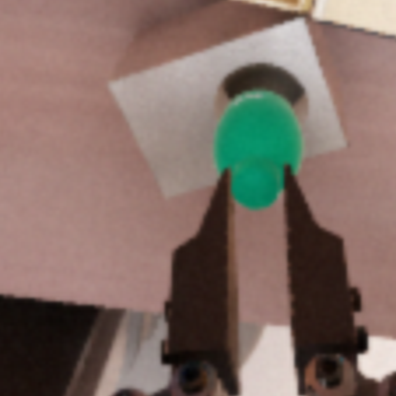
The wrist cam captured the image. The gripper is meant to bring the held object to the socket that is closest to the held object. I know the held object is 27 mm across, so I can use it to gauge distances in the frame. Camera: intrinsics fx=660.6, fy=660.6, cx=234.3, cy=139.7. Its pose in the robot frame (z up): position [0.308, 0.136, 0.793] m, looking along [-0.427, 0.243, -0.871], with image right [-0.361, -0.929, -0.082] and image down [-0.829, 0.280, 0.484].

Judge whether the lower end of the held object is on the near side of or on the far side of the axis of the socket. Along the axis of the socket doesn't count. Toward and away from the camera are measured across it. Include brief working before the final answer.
Leading end at [259, 121], socket at [261, 107]
Gap along the axis ≈ 1.9 mm
Pushed straight in, it lands at [259, 118]
Its miss has a component of 11.5 px to the far side
Scale that way ≈ 2.77 px/mm
Offset = 11.5 / 2.77 = 4.2 mm
=> far side

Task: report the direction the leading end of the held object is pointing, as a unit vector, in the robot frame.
[-0.01, 0.02, -1.00]

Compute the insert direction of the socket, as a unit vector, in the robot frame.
[0.00, 0.00, -1.00]

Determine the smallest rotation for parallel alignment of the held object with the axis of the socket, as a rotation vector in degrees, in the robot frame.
[-1, 0, 0]

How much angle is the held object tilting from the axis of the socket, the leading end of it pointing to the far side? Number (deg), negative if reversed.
1

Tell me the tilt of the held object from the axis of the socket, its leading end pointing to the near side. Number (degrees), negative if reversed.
-1

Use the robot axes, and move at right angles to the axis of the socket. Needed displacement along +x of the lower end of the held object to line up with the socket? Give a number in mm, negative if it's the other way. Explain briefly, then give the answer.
Move right ≈ 0.0 mm, along [-0.43, -0.90, 0.00]
Move to the far side ≈ -4.1 mm, along [-0.90, 0.43, 0.00]
x: 0.0 × -0.43 + -4.1 × -0.9 = 3.7 mm
=> 3.7

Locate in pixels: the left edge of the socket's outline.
[213, 102]

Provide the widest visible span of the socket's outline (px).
95 px

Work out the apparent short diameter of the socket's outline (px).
85 px

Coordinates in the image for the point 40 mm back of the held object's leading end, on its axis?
[255, 188]

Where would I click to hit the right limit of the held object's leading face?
[295, 125]

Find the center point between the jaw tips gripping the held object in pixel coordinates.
[254, 168]

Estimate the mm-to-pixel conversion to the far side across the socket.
2.8

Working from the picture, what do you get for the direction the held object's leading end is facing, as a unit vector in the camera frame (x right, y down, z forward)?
[0.06, -0.47, 0.88]

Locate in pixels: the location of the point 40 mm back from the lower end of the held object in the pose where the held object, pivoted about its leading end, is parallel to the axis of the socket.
[252, 190]
